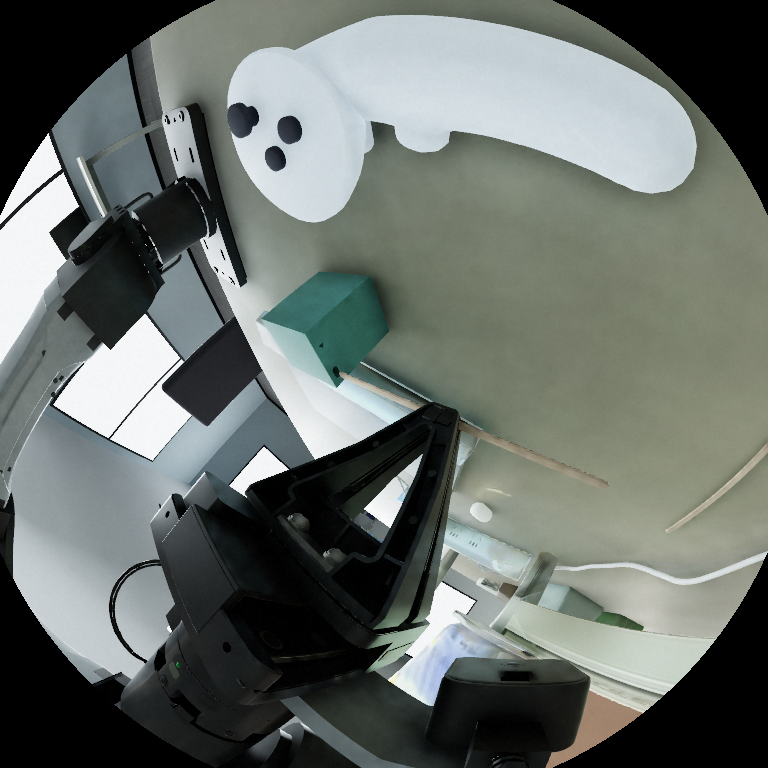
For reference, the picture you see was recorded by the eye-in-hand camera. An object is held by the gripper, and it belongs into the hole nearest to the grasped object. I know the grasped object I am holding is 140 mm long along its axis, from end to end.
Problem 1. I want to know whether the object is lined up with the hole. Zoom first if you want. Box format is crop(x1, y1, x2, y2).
crop(290, 330, 390, 430)
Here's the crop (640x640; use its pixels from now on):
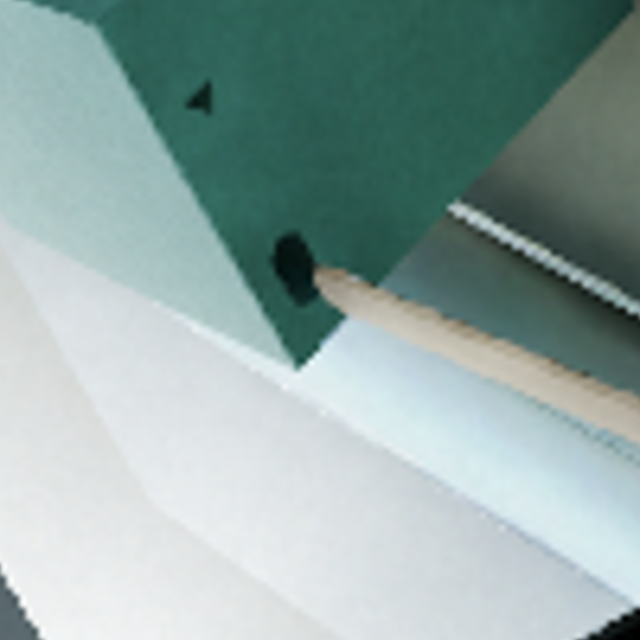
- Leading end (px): (320, 282)
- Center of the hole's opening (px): (297, 269)
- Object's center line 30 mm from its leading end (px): (555, 383)
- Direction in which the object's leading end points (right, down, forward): [-0.71, -0.28, 0.65]
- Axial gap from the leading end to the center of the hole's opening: 3.1 mm
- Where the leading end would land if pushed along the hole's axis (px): (297, 271)
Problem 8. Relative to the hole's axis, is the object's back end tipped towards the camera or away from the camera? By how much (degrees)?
Towards, 7°
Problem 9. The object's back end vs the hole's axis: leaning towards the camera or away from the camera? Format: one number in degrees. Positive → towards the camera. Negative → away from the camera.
+7
